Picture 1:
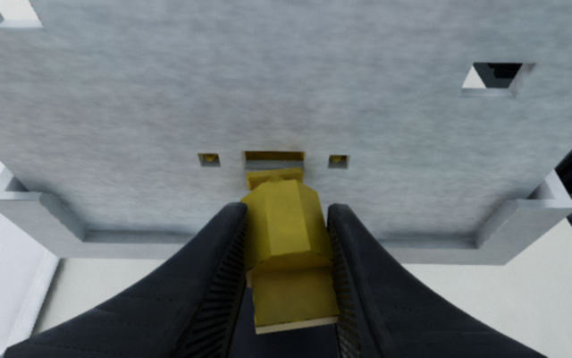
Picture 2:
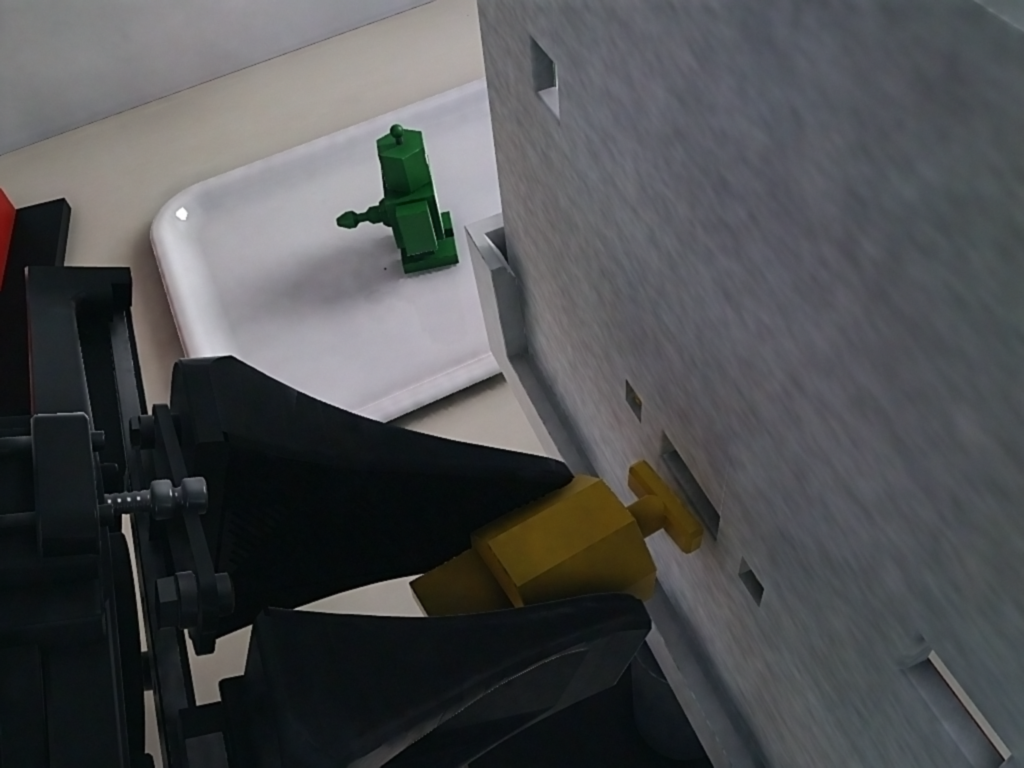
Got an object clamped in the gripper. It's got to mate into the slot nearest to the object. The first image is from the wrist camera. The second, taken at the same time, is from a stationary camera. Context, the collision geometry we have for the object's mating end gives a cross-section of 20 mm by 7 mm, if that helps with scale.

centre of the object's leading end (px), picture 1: (274, 174)
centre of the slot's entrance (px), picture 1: (273, 161)
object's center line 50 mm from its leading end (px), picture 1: (296, 315)
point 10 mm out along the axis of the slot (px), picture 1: (272, 183)
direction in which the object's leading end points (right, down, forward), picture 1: [-0.14, -0.75, 0.64]
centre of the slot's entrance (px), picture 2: (687, 484)
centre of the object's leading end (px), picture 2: (673, 500)
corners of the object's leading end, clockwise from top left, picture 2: (644, 455), (707, 528), (703, 547), (642, 475)
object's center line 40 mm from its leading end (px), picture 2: (498, 601)
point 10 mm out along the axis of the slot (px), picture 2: (641, 502)
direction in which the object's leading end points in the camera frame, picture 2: [0.86, -0.43, 0.30]
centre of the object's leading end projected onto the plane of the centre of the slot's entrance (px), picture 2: (686, 495)
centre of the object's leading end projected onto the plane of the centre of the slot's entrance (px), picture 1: (274, 168)
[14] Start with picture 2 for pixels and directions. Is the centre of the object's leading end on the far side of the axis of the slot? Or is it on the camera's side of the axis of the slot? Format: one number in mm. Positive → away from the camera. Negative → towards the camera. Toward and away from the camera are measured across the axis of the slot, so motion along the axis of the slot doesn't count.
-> 3
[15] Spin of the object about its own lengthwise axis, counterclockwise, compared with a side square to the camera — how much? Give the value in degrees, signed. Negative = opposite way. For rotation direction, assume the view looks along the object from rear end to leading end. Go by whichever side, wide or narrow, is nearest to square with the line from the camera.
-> 25
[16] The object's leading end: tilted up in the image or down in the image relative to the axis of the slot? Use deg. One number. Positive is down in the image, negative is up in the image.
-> -7
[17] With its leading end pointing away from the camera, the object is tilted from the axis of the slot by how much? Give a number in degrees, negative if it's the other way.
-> 6
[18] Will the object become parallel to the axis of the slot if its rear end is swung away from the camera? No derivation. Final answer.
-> yes
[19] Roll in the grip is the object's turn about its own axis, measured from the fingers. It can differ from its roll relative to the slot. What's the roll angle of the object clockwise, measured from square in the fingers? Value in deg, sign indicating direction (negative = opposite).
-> 1
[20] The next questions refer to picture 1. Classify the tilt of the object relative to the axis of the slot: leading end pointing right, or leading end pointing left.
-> left
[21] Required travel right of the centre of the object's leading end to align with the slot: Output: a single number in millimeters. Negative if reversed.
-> 0
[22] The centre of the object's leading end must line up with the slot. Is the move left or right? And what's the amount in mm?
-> 0 mm
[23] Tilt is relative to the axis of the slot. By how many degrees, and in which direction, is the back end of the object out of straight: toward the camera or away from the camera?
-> 2°, toward the camera
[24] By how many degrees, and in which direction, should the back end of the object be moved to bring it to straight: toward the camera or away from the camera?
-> 2°, away from the camera
